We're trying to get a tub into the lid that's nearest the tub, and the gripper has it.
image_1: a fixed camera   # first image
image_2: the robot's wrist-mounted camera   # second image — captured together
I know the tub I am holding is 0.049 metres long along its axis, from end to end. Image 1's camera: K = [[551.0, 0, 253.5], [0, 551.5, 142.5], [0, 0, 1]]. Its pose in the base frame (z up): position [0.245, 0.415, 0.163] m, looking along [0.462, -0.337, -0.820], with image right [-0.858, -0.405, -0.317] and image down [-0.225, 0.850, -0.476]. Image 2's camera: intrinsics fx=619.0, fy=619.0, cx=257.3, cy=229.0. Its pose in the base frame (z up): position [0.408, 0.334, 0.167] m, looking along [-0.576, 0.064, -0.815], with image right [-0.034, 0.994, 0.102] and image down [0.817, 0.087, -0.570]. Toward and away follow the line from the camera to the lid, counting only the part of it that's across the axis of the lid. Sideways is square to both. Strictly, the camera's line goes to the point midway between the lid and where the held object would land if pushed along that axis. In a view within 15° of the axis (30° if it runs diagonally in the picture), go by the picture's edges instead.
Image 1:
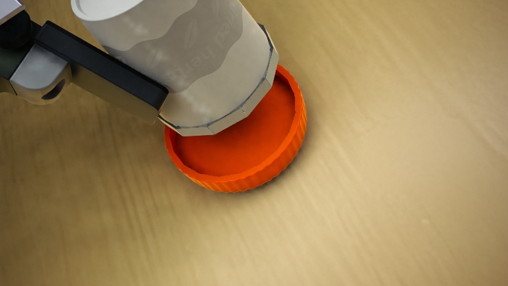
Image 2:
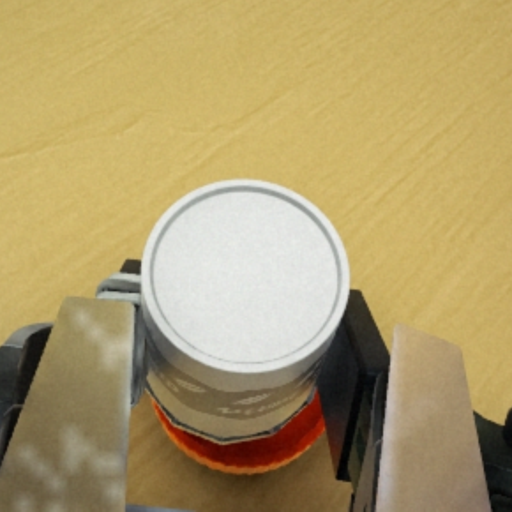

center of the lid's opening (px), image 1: (230, 115)
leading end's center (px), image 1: (216, 78)
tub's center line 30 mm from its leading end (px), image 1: (166, 17)
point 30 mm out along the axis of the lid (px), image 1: (196, 64)
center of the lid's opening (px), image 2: (245, 367)
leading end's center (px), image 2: (231, 347)
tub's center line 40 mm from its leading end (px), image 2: (243, 287)
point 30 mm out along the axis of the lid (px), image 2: (257, 315)
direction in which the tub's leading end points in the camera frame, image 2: [-0.09, 0.45, 0.89]
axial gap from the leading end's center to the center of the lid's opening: 15.4 mm
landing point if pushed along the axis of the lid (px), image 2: (227, 371)
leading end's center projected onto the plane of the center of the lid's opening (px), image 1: (232, 103)
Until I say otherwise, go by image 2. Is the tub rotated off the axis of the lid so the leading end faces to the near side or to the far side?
far side
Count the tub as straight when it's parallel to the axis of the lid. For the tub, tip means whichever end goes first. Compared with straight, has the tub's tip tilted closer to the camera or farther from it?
Farther from the camera.
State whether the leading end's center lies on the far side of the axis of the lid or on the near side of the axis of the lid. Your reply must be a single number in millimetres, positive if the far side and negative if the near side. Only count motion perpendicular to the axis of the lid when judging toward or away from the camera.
-2.2
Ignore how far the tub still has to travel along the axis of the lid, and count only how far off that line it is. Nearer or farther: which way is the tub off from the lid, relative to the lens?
Nearer
